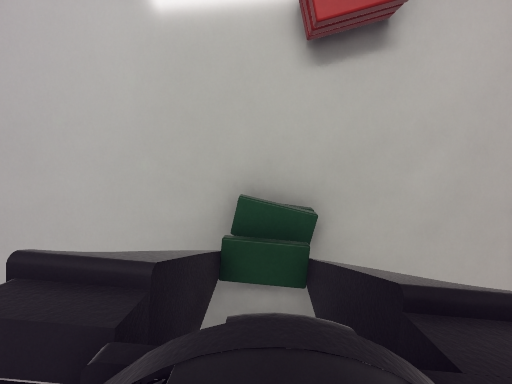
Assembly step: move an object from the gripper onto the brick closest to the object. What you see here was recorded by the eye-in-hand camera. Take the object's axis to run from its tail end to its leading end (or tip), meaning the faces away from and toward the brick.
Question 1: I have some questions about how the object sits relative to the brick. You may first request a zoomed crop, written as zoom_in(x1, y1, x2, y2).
zoom_in(180, 180, 370, 370)
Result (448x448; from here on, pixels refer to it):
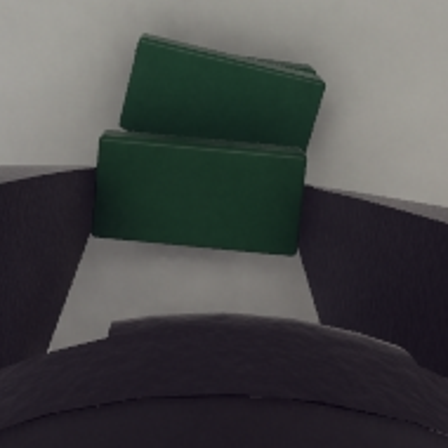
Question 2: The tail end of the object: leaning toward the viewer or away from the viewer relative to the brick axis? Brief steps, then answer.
Leading end at (197, 186)
10 mm back along its center line: (198, 202)
If it were straight, that would be at (198, 208)
The difference has a component of 5.3 px toward the viewer
At about 4.75 px/mm, that's 5.3 / 4.75 = 1.1 mm
Its tail end leans asin(1.1 / 10) = 6° that way, so its leading end points away from the viewer
So: Toward
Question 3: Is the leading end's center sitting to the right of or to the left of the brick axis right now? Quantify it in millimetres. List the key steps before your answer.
Leading end at (197, 186), brick at (221, 106)
Gap along the axis ≈ 7.1 mm
Pushed straight on, it lands at (197, 172)
Its miss has a component of 29.5 px to the left
Scale that way ≈ 4.51 px/mm
Offset = 29.5 / 4.51 = 6.5 mm
So: Left, 6.5 mm
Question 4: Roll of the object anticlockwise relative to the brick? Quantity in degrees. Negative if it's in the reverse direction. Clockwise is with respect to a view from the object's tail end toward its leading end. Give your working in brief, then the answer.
Across its leading end, its midline runs from (99, 176) to (296, 195)
Matched to the brick, that would run from (101, 162) to (294, 210)
So it's rolled about 9° anticlockwise
So: +9
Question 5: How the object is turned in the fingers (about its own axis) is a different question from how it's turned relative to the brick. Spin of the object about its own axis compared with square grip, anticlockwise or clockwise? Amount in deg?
Clockwise, 1°
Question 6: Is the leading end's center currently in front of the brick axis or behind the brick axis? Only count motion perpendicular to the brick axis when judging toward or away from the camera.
Behind
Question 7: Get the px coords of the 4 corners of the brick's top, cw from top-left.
(138, 36), (329, 82), (301, 173), (116, 129)
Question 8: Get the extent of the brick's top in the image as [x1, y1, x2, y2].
[116, 36, 329, 173]
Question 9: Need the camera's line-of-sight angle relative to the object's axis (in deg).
18°
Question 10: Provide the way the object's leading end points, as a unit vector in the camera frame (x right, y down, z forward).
[0.02, -0.07, 1.00]
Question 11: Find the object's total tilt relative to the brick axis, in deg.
6°
